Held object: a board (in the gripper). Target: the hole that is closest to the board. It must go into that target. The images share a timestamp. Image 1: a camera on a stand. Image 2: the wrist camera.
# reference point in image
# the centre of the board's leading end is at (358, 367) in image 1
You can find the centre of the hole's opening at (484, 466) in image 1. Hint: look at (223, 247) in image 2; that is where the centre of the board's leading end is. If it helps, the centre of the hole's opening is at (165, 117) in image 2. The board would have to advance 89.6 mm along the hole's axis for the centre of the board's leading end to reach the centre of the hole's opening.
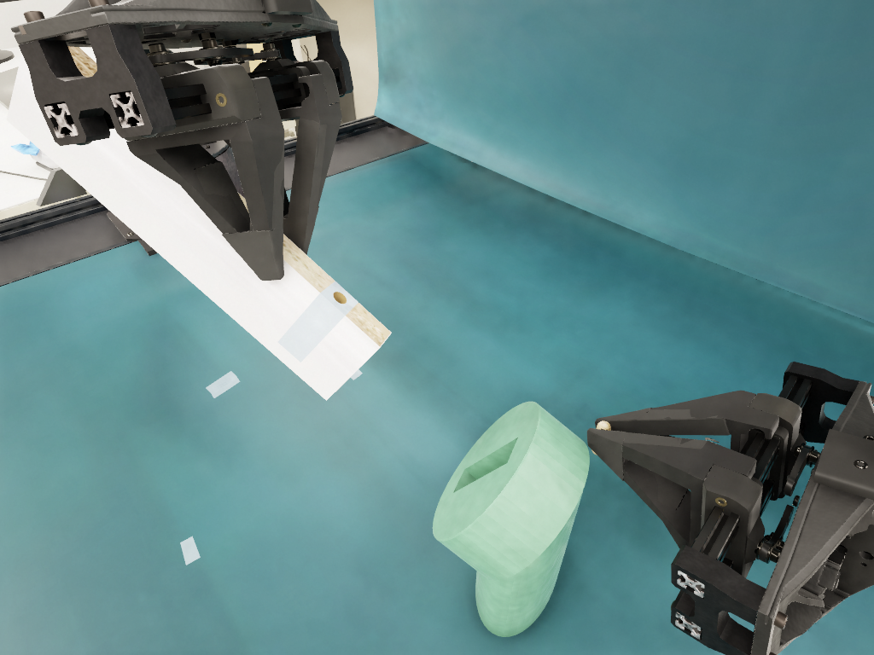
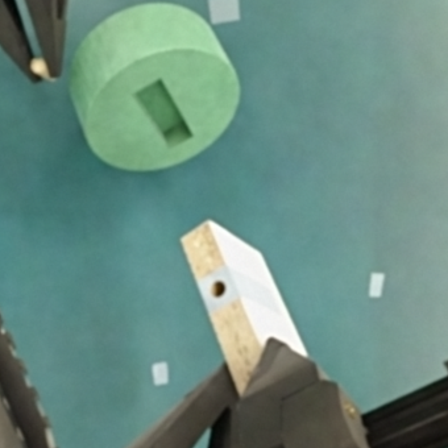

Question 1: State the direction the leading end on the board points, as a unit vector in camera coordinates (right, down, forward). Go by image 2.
[-0.33, -0.82, 0.46]
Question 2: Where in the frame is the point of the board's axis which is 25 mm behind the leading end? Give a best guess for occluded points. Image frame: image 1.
(324, 337)
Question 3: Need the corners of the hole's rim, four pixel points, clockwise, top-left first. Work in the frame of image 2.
(131, 94), (160, 77), (194, 136), (169, 149)
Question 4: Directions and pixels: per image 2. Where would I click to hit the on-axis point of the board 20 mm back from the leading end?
(237, 279)
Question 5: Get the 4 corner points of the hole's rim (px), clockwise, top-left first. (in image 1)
(464, 469), (518, 437), (507, 462), (452, 493)
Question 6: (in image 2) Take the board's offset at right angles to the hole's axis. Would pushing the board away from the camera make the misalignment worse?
Yes
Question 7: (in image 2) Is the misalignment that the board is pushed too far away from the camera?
Yes
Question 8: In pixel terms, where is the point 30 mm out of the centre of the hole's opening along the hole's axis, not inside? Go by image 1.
(442, 433)
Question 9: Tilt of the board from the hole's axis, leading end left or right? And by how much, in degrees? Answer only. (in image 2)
1.3° right
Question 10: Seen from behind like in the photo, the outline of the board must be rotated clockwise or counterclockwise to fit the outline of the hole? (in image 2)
clockwise
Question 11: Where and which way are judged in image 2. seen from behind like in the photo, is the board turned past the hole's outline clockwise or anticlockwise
anticlockwise
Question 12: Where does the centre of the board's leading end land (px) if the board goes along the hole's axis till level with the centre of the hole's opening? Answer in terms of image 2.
(165, 119)
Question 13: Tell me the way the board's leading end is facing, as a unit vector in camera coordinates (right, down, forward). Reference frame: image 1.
[0.73, 0.68, 0.11]
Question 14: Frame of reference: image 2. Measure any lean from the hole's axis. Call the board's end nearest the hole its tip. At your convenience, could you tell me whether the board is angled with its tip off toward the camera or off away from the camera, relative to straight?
Away
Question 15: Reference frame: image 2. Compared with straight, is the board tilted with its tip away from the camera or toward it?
It's tilted with its tip away from the camera.
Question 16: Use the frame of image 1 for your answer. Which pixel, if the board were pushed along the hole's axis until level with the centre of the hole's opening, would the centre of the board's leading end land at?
(482, 466)
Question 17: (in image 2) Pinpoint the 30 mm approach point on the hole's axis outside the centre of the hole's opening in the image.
(183, 156)
